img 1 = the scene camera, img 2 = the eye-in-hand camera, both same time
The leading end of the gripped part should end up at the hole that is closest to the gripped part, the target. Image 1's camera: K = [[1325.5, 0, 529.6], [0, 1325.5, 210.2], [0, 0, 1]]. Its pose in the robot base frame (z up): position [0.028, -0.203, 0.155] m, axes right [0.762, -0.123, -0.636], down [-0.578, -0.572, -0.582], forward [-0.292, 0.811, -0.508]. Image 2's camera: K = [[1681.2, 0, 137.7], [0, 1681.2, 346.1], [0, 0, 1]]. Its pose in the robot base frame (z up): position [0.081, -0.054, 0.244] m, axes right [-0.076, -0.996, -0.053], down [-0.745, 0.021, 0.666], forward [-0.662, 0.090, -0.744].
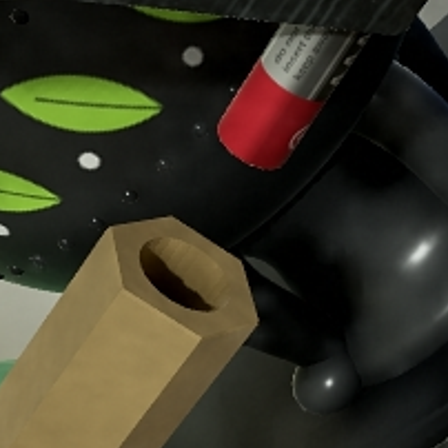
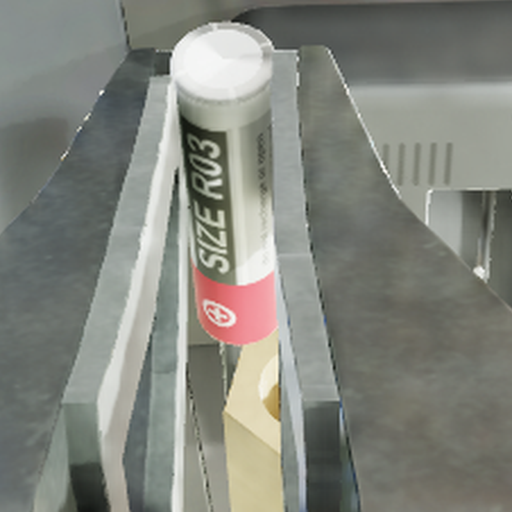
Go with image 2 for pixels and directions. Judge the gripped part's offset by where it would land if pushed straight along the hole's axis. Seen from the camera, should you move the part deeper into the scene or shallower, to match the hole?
Deeper
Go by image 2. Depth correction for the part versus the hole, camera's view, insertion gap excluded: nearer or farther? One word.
farther
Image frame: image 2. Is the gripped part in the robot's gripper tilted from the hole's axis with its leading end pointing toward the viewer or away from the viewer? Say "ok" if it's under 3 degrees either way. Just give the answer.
ok
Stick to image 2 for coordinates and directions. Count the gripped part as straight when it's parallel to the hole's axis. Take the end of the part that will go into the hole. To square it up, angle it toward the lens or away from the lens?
Toward the lens
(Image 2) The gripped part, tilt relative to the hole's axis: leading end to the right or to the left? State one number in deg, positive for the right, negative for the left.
0
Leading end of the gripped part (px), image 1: (245, 152)
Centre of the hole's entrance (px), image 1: (185, 274)
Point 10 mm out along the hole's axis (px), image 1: (223, 223)
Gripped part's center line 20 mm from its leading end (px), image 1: (319, 39)
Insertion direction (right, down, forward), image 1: [-0.60, 0.69, 0.40]
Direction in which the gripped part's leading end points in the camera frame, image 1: [-0.57, 0.71, 0.41]
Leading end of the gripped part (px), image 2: (241, 316)
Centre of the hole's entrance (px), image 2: (313, 386)
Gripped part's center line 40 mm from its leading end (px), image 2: (225, 89)
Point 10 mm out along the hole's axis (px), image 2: (313, 340)
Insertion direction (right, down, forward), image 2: [0.09, 0.58, 0.81]
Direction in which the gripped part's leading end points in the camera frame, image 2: [0.09, 0.54, 0.84]
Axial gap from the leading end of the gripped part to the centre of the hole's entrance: 16.3 mm
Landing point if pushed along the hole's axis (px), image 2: (246, 392)
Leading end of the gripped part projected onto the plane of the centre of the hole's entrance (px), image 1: (186, 234)
